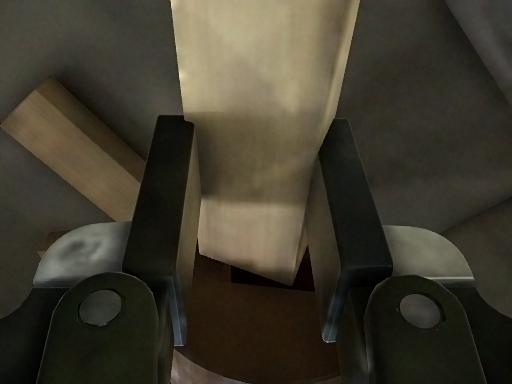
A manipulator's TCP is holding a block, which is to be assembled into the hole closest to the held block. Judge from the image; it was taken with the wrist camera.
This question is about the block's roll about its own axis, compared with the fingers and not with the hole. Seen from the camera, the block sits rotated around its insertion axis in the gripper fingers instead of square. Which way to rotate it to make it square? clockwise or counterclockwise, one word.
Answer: counterclockwise

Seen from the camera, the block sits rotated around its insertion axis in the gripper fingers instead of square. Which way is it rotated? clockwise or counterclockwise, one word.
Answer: clockwise

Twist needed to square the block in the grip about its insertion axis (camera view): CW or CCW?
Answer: CCW

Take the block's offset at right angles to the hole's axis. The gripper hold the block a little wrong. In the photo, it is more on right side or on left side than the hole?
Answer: Left side

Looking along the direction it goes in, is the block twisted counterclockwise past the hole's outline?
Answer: No.

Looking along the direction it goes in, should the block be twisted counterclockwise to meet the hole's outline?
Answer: Yes.

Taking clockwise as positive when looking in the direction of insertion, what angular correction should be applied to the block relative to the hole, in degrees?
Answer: -13°

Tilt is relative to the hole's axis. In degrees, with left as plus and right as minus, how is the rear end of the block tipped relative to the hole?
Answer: -2°

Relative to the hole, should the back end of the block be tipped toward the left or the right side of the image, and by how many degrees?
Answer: Toward the left side, 2 degrees

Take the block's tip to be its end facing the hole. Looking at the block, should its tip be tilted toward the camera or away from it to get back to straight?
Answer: toward

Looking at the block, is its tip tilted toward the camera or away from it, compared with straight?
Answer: away
